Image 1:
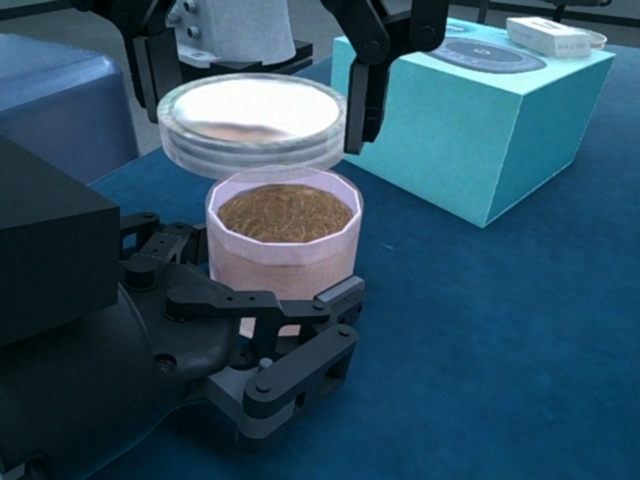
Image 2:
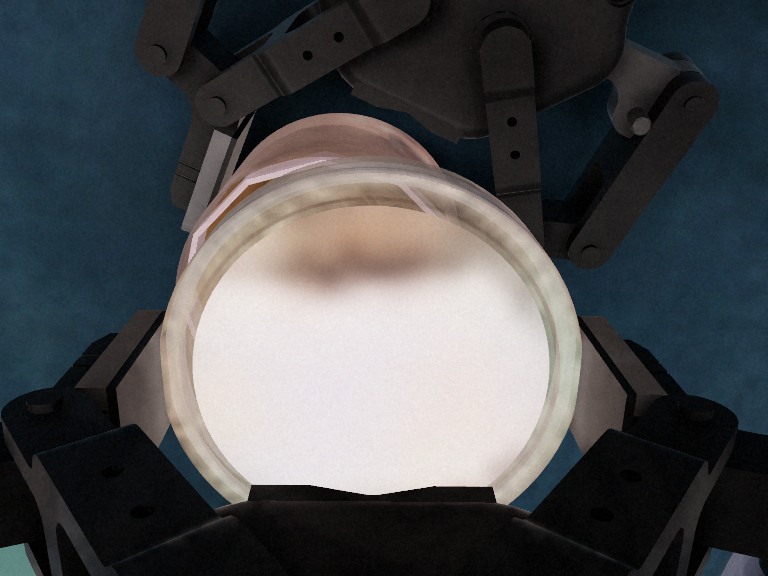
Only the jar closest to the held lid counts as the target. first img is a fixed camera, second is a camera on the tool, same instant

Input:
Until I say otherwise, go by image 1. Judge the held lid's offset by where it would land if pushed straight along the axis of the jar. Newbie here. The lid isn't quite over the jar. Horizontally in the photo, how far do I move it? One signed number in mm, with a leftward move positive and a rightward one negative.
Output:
-13 mm

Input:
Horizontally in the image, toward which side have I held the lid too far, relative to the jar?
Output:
The left.
